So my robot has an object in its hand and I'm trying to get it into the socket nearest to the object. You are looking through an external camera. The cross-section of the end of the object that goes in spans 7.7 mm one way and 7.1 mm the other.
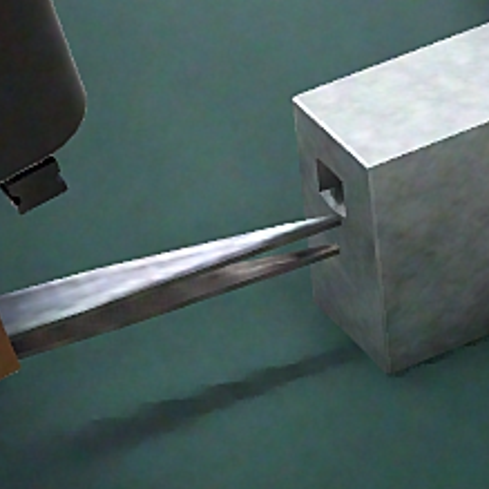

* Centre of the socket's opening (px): (330, 188)
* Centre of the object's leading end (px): (338, 233)
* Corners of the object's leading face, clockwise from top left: (336, 213), (341, 219), (340, 254), (335, 247)
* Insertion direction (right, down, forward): [0.89, -0.34, 0.31]
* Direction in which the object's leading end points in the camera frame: [0.92, -0.26, 0.28]
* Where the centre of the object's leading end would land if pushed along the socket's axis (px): (351, 228)
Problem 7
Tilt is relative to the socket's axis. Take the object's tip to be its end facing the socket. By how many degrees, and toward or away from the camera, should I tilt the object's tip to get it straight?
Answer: 2 degrees, away from the camera.
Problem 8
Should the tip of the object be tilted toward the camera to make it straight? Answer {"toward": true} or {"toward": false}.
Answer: {"toward": false}
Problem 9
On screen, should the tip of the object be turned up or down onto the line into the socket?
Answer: up
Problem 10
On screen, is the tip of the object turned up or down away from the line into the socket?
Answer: down
